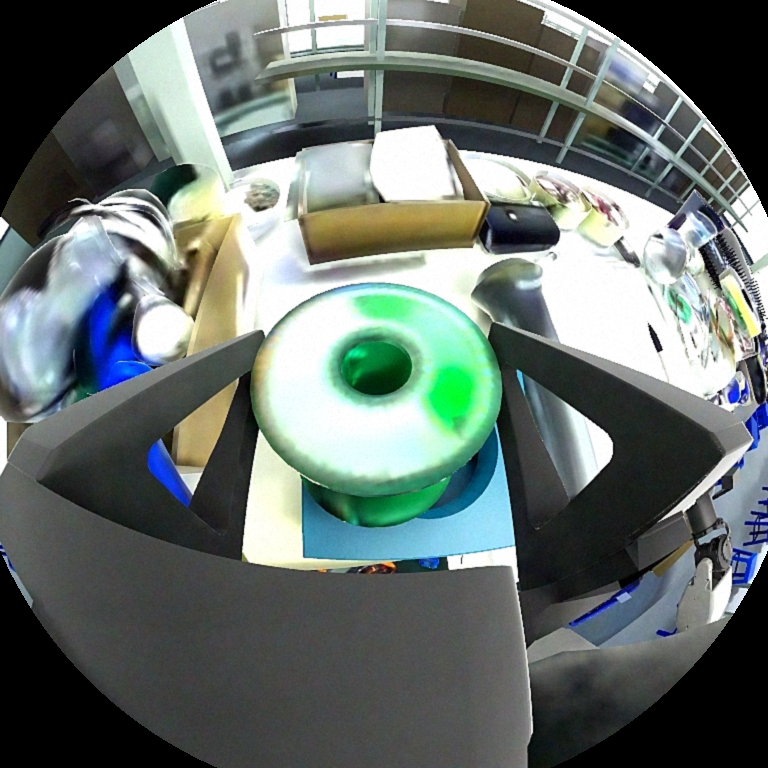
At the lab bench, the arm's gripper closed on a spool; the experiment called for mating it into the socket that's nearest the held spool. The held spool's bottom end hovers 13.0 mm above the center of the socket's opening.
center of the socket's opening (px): [432, 447]
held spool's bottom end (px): [375, 448]
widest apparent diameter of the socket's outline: 141 px
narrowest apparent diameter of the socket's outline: 138 px
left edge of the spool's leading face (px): [298, 446]
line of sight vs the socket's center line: 12°
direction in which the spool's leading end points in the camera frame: [-0.03, 0.54, 0.84]
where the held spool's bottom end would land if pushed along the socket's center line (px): [375, 449]
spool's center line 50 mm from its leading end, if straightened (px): [377, 439]

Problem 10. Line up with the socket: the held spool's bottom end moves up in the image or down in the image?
up

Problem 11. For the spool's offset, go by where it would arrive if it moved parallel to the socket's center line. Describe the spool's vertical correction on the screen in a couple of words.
Move it up

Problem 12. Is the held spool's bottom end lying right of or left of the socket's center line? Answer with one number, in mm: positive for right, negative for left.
-31.7

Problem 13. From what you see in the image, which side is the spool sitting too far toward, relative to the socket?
The left

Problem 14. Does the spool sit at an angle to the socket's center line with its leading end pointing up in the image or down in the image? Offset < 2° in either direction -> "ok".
down
